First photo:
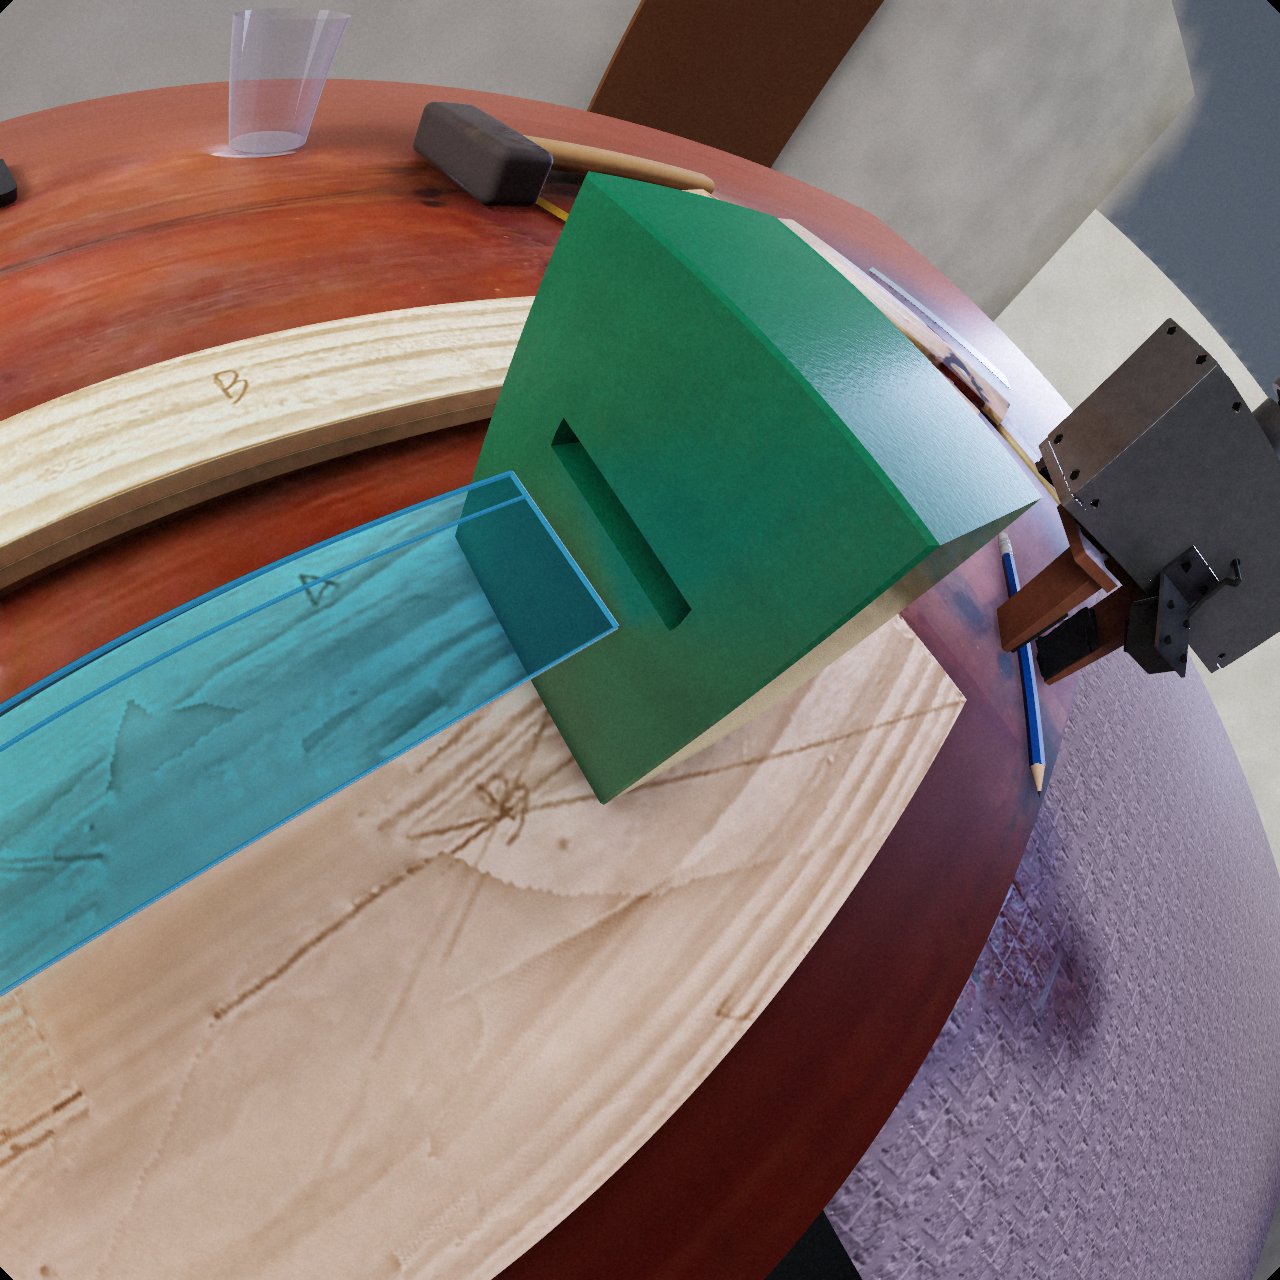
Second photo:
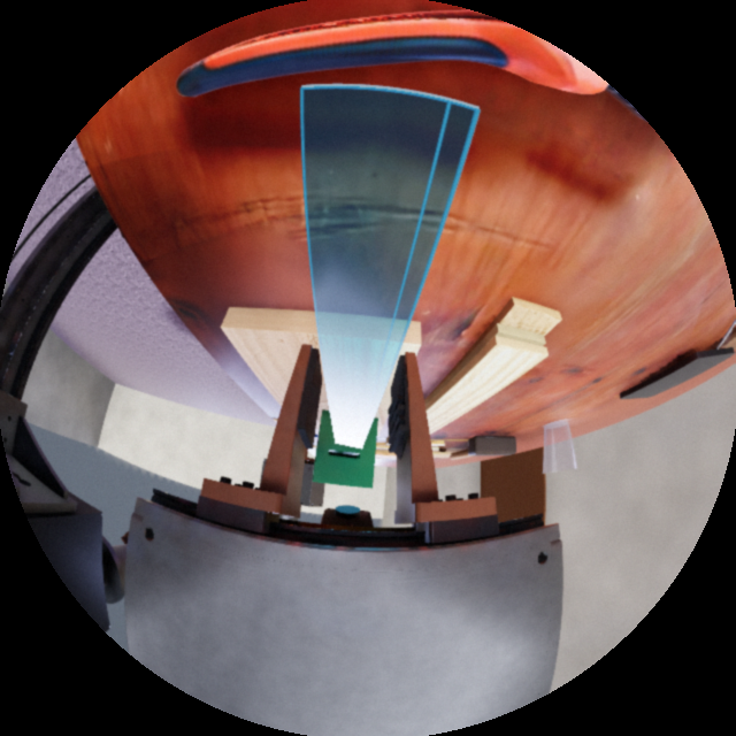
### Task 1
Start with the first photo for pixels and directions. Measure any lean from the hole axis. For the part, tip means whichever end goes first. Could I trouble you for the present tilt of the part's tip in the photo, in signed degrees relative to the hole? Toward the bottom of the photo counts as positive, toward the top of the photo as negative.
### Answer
-8°
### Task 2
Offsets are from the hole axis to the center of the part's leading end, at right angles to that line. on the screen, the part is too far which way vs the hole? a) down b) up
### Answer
a
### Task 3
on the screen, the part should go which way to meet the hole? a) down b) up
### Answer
b
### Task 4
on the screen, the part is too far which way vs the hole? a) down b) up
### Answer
a
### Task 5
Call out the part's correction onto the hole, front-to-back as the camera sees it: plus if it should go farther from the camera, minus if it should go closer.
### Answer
-11.4 mm
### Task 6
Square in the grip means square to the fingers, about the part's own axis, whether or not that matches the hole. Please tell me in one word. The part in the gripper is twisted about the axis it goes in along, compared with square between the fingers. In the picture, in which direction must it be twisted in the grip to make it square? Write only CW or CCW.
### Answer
CCW
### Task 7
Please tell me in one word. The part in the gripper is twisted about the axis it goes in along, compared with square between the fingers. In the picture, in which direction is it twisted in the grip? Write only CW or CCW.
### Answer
CW
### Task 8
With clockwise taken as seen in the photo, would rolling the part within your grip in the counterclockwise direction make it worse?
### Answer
No
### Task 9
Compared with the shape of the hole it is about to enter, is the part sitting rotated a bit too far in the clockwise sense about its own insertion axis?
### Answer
Yes
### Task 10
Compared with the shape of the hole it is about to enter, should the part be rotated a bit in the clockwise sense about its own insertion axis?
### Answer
No
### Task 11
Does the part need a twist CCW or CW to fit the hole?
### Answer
It needs a 6° twist CCW.
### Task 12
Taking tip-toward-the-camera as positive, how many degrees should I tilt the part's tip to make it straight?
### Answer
3 degrees
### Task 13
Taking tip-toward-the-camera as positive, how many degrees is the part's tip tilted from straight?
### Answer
-3 degrees
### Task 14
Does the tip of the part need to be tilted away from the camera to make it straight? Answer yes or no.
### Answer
no
